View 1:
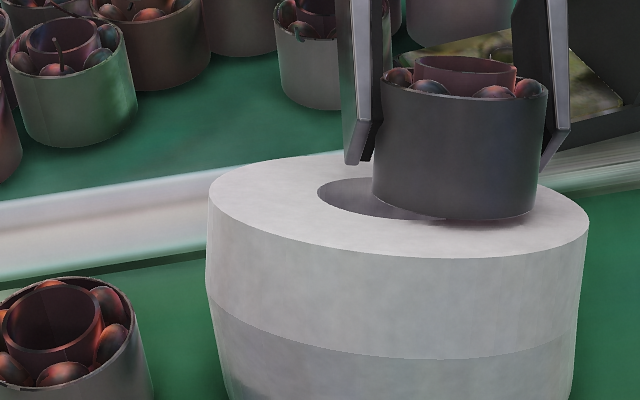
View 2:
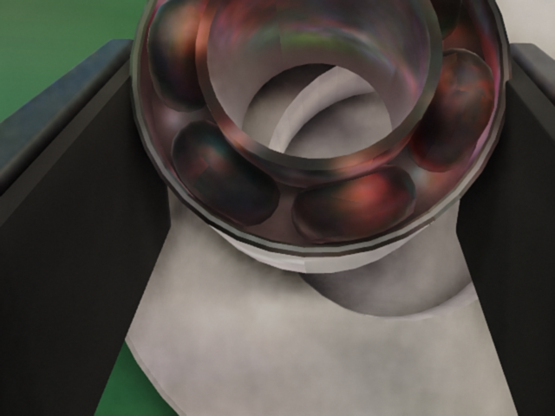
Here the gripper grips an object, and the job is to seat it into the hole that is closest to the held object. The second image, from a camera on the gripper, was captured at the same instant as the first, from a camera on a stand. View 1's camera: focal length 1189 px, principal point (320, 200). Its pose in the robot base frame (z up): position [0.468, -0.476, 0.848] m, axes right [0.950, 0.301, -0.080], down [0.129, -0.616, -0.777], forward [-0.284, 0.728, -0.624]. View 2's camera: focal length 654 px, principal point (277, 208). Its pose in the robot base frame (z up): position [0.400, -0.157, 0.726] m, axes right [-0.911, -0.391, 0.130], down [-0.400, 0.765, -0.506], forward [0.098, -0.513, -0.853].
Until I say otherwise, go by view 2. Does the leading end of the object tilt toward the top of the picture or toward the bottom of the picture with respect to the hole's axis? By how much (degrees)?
Down, 1.1°

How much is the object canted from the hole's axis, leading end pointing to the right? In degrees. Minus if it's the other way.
-0.2

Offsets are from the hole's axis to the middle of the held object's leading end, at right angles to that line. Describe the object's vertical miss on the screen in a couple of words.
Too far up

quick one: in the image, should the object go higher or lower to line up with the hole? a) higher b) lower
b
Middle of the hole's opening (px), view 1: (397, 197)
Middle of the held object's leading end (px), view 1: (452, 196)
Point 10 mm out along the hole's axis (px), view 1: (400, 162)
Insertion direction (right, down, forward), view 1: [-0.06, 0.96, 0.26]
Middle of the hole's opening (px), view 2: (399, 182)
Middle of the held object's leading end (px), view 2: (316, 137)
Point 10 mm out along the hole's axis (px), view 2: (407, 170)
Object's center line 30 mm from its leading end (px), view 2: (317, 72)
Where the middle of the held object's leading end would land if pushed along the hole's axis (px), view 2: (316, 141)
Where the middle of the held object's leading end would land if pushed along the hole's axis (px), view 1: (451, 205)
